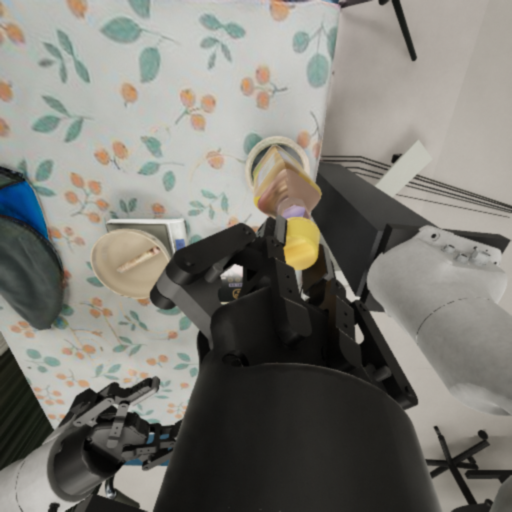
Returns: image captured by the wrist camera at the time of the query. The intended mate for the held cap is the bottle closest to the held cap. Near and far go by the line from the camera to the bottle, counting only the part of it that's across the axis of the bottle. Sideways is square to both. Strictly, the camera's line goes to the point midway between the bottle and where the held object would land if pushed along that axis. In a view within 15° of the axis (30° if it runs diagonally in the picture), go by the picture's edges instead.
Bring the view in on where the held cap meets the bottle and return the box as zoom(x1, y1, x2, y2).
zoom(250, 180, 350, 280)
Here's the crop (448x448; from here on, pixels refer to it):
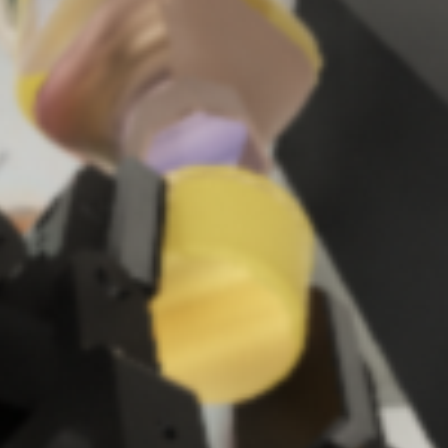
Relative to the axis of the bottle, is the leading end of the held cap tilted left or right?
right
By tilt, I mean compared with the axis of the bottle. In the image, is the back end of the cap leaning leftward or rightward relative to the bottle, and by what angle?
Leftward, 15°
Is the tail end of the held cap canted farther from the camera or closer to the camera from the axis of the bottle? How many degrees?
farther, 7°
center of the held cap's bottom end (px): (213, 249)
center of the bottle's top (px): (201, 173)
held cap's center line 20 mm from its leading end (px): (202, 325)
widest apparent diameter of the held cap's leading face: 200 px
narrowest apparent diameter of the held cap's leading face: 161 px
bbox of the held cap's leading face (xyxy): [115, 164, 314, 326]
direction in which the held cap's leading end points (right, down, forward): [0.19, -0.64, 0.75]
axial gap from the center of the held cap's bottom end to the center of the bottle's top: 35.0 mm
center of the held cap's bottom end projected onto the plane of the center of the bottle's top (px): (186, 173)
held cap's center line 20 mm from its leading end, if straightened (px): (232, 304)
